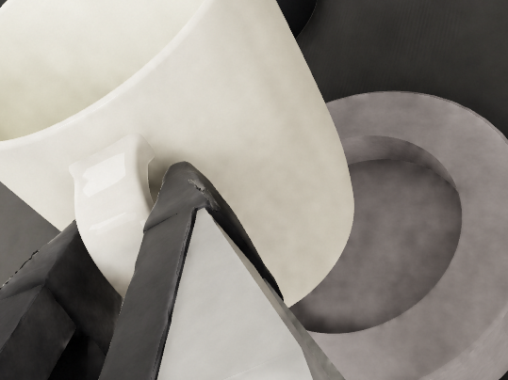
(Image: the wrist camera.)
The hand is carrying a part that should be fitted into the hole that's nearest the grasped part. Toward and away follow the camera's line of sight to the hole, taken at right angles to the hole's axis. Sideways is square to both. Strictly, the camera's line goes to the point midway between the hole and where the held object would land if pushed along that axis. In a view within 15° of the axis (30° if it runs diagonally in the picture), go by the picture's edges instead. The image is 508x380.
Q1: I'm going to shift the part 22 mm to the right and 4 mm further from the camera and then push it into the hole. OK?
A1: Not yet. Tilt the part's top 5° nearer to the camera, pivoting on its bottom. Then make that move, and push it straight in.

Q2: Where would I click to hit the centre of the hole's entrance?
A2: (344, 226)

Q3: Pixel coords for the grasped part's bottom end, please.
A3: (255, 234)

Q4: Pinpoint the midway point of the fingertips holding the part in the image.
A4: (136, 195)

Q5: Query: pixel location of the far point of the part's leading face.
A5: (217, 180)

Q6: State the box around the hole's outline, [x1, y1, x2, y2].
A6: [243, 135, 462, 333]

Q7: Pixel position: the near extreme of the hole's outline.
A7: (414, 305)

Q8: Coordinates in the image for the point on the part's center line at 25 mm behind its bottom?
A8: (213, 180)

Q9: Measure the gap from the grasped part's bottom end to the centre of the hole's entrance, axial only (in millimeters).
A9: 27 mm

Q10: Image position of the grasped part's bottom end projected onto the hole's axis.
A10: (309, 178)

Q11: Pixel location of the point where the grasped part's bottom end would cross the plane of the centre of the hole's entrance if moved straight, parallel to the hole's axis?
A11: (295, 279)

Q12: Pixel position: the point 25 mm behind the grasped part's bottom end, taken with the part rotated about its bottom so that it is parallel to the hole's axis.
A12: (214, 186)
